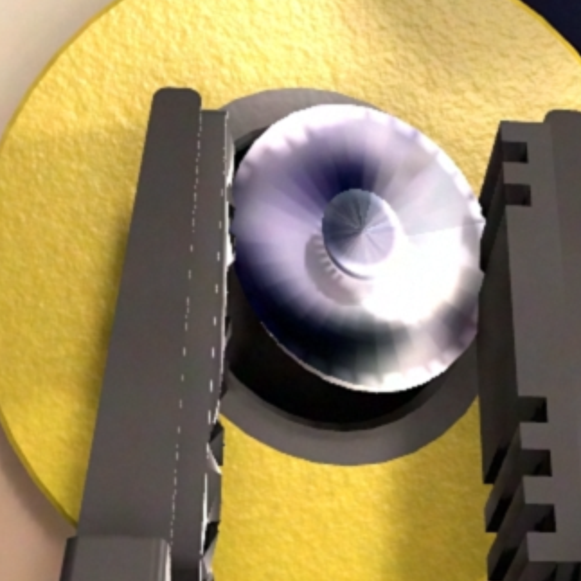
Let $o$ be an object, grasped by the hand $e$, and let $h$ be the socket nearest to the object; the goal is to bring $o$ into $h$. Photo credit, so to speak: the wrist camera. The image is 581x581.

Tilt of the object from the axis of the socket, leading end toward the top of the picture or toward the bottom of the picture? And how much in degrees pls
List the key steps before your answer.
Leading end at [360, 259]
10 mm back along its center line: [367, 252]
If it were straight, that would be at [367, 255]
The difference has a component of 2.7 px toward the top of the picture
At about 12.1 px/mm, that's 2.7 / 12.1 = 0.2 mm
Its back end leans asin(0.2 / 10) = 1° that way, so its leading end points toward the bottom of the picture
So: 1° down
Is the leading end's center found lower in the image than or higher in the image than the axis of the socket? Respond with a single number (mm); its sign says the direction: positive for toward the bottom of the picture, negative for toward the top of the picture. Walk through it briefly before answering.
Leading end at [360, 259], socket at [324, 275]
Gap along the axis ≈ 7.1 mm
Pushed straight in, it lands at [355, 261]
Its miss has a component of 14.4 px toward the top of the picture
Scale that way ≈ 10.65 px/mm
Offset = 14.4 / 10.65 = 1.4 mm
So: -1.4
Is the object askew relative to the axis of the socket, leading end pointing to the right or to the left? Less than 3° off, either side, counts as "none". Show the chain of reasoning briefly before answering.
Leading end at [360, 259]
10 mm back along its center line: [367, 252]
If it were straight, that would be at [367, 255]
The difference has a component of 0.1 px to the right
At about 12.09 px/mm, that's 0.1 / 12.09 = 0.0 mm
Its back end leans asin(0.0 / 10) = 0° that way
So: none
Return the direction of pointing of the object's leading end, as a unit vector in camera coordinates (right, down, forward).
[-0.10, 0.08, 0.99]
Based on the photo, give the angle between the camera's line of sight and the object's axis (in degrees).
5
